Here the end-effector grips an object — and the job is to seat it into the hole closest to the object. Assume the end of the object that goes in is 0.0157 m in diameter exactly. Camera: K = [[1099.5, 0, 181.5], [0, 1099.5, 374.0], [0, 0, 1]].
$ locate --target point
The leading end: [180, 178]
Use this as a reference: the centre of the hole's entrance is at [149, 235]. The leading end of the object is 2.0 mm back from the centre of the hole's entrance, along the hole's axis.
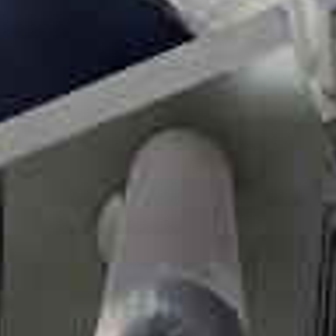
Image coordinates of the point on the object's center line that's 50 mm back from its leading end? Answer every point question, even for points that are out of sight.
[174, 290]
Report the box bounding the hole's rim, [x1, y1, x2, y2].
[97, 184, 200, 284]
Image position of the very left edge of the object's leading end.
[131, 171]
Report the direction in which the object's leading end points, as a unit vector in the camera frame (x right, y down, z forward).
[0.01, -0.43, 0.90]
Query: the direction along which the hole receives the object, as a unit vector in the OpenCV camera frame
[0.02, -0.40, 0.91]
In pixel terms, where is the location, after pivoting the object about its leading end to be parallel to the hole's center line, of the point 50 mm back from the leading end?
[170, 280]
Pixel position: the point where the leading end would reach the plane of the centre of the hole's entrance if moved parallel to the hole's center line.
[181, 175]
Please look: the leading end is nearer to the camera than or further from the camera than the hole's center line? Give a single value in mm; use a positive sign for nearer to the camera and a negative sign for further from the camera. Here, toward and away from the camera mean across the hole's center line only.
10.6
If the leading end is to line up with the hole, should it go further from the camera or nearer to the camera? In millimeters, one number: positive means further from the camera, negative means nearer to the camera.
10.6
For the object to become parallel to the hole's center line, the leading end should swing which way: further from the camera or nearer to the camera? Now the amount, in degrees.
Further, 1°
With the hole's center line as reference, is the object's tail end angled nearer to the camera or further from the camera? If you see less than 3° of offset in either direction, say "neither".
neither
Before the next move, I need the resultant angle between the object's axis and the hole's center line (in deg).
2°
